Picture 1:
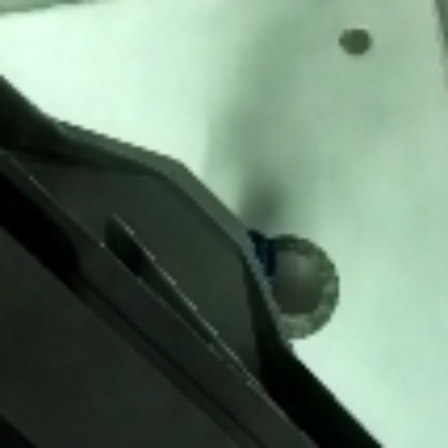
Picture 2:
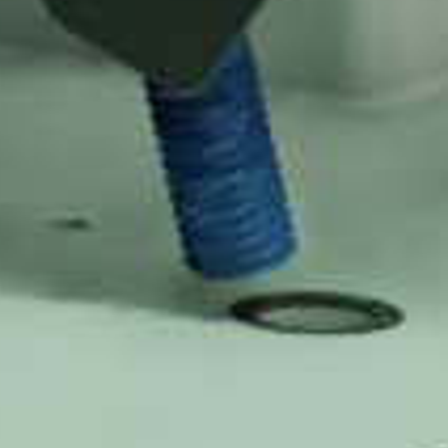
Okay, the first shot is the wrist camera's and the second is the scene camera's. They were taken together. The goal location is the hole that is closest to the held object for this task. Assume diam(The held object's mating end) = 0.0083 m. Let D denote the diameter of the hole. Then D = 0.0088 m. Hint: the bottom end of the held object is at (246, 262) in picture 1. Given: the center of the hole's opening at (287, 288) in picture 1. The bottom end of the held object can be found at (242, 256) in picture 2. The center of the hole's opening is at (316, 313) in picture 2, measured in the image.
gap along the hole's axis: 4.4 mm
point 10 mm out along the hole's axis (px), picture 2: (321, 177)

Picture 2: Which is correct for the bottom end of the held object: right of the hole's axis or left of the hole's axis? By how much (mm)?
5.5 mm left

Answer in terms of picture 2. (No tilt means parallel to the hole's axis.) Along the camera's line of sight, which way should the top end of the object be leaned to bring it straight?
Away from the camera

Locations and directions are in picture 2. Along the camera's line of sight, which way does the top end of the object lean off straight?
Toward the camera
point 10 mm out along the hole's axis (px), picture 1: (281, 295)

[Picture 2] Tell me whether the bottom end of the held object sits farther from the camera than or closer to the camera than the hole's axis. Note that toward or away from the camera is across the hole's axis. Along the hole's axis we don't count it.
closer

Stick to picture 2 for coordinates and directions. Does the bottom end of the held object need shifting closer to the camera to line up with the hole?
no
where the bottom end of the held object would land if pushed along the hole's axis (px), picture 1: (250, 259)

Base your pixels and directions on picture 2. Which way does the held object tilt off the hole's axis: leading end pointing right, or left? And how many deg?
14° right
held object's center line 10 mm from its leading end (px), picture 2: (211, 133)
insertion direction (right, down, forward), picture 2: [-0.03, 0.95, 0.30]
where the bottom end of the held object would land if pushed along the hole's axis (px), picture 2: (240, 316)
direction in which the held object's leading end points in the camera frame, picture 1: [0.44, 0.17, 0.88]
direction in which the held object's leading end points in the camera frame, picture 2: [0.22, 0.84, 0.49]

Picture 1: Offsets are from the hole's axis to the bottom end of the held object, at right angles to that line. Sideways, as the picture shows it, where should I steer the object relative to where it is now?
Further right
